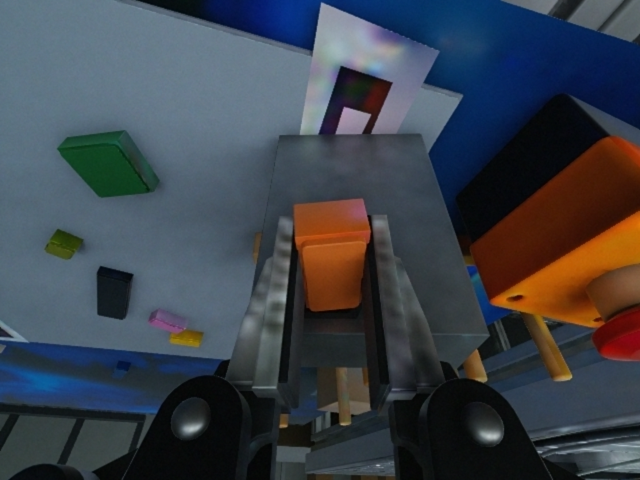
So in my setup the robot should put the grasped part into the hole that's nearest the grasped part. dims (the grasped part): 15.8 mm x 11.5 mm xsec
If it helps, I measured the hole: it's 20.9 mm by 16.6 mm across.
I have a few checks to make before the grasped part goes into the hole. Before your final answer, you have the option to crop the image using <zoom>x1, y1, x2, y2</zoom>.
<zoom>220, 200, 440, 420</zoom>
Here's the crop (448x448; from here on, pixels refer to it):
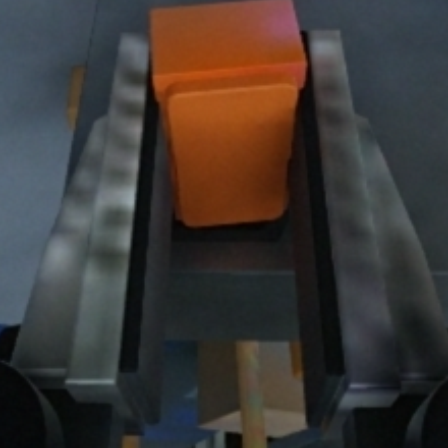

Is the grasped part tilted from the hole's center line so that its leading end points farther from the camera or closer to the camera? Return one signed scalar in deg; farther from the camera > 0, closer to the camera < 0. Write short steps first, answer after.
Leading end at (228, 190)
30 mm back along its center line: (225, 52)
If it were straight, that would be at (230, 49)
The difference has a component of 2.4 px closer to the camera
At about 6.97 px/mm, that's 2.4 / 6.97 = 0.3 mm
Its tail end leans asin(0.3 / 30) = 1° that way, so its leading end points farther from the camera
Final answer: 1

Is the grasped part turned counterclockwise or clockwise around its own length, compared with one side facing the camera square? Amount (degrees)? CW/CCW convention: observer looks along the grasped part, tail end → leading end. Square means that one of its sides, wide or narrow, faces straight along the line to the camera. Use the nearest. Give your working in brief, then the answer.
Across its leading end, its midline runs from (173, 196) to (283, 185)
Square to the camera, that would run from (173, 191) to (284, 190)
So it's rolled about 5° counterclockwise
Final answer: counterclockwise, 5 degrees

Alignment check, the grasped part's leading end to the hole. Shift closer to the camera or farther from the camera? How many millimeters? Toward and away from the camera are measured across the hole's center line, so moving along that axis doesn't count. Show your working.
Leading end at (228, 190), hole at (203, 179)
Gap along the axis ≈ 4.1 mm
Pushed straight in, it lands at (228, 204)
Its miss has a component of 25.2 px closer to the camera
Scale that way ≈ 5.88 px/mm
Offset = 25.2 / 5.88 = 4.3 mm
Final answer: farther, 4.3 mm

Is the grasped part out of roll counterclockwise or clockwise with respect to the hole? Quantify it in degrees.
counterclockwise, 6 degrees

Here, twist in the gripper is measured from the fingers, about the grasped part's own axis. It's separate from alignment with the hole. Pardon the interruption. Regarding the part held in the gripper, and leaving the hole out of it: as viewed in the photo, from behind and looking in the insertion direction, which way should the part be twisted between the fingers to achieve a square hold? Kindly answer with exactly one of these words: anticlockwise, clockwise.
clockwise

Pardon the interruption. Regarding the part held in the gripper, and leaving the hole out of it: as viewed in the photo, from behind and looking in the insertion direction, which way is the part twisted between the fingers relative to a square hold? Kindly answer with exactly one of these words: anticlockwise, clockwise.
anticlockwise

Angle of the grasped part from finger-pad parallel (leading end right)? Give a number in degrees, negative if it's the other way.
0
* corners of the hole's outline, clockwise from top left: (139, 134), (269, 134), (274, 230), (130, 229)
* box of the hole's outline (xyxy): [130, 134, 274, 230]
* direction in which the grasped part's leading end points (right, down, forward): [0.04, 0.63, 0.78]
